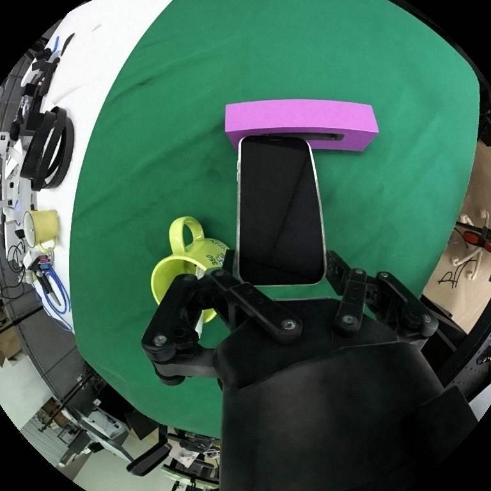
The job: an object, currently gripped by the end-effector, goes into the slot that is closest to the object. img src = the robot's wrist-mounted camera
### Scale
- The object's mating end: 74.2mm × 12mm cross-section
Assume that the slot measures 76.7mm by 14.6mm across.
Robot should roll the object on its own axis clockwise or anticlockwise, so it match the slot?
anticlockwise

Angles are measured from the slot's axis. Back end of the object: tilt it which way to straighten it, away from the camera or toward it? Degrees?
Away from the camera, 14.6°

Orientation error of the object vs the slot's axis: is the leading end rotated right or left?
left

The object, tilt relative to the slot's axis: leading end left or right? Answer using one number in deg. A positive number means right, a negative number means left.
-1.9
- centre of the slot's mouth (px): (302, 136)
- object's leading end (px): (274, 138)
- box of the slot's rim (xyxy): [266, 132, 338, 139]
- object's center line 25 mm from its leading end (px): (275, 156)
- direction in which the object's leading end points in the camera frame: [0.01, -0.97, 0.23]
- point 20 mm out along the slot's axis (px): (304, 152)
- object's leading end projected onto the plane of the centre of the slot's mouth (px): (274, 137)
